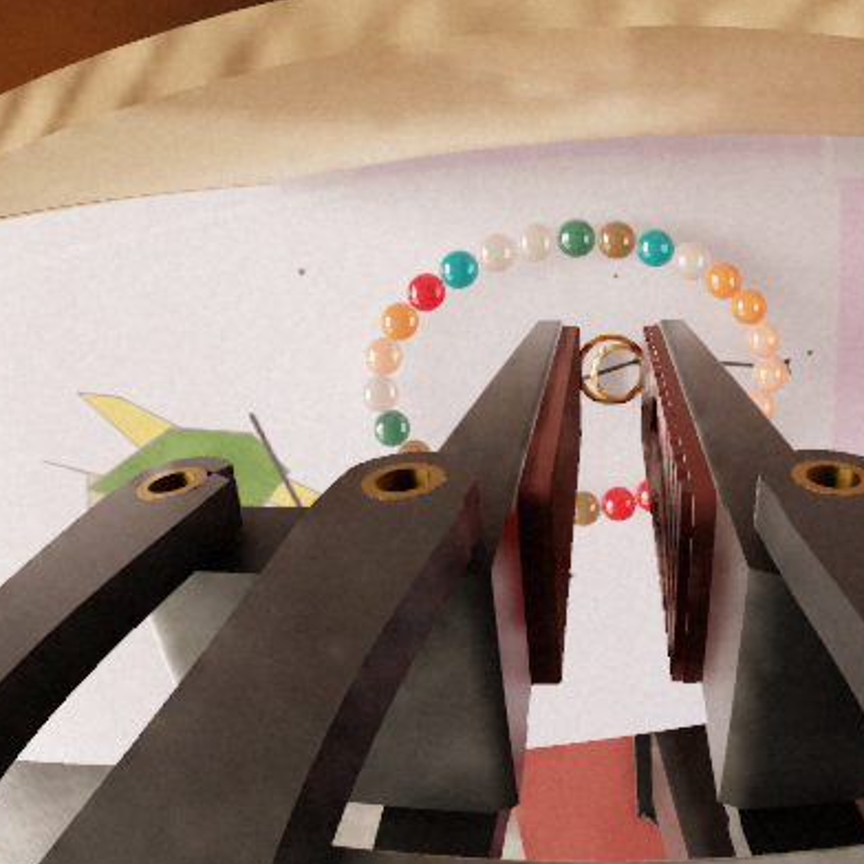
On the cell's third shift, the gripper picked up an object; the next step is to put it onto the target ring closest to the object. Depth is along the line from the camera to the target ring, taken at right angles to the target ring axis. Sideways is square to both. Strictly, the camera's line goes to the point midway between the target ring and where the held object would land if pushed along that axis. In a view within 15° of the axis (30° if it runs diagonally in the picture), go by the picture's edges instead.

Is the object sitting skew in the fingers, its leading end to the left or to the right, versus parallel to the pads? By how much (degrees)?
Unclear from this view: probably between 12 degrees left and 26 degrees right. A closer look or another angle would help.
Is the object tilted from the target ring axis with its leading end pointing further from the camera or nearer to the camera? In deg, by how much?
Can't tell exactly from this view: probably between 9 degrees nearer and 20 degrees further. A closer look or another angle would help.
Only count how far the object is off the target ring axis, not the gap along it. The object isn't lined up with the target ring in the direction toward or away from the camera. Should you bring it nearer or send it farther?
Farther
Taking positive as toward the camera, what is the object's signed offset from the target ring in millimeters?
+8 mm
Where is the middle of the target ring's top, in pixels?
[620, 372]
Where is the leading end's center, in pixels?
[613, 368]
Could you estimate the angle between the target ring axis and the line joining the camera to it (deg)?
17
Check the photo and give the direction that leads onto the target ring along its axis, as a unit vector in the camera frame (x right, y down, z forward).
[-0.13, -0.40, 0.90]
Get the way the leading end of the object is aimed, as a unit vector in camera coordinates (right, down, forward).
[0.00, -0.18, 0.98]
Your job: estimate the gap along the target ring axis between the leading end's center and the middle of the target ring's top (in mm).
21
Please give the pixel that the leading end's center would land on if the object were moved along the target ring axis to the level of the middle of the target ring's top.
[598, 343]
